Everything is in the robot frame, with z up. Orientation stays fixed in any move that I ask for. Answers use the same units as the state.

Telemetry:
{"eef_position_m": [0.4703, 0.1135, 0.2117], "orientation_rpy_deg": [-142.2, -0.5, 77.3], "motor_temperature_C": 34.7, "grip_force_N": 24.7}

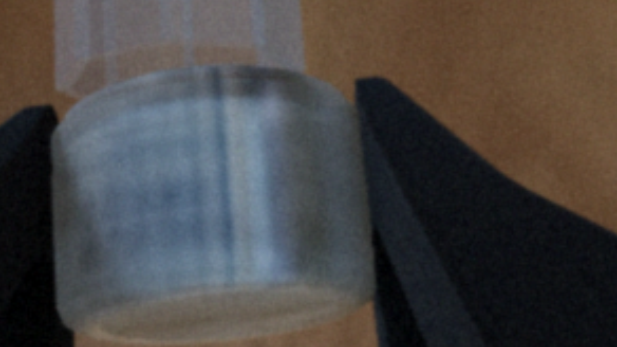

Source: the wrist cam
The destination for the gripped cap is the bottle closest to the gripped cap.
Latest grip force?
24.7 N

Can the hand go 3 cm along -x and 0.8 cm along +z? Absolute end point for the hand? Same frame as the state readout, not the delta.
[0.4403, 0.1135, 0.2197]

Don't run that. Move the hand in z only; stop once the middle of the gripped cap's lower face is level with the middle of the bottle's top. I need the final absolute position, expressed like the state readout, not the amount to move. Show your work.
Now at [0.4703, 0.1135, 0.2117]
Move by [0.0000, 0.0000, -0.0036]
x: 0.4703 + 0.0000 = 0.4703
y: 0.1135 + 0.0000 = 0.1135
z: 0.2117 - 0.0036 = 0.2081
=> [0.4703, 0.1135, 0.2081]
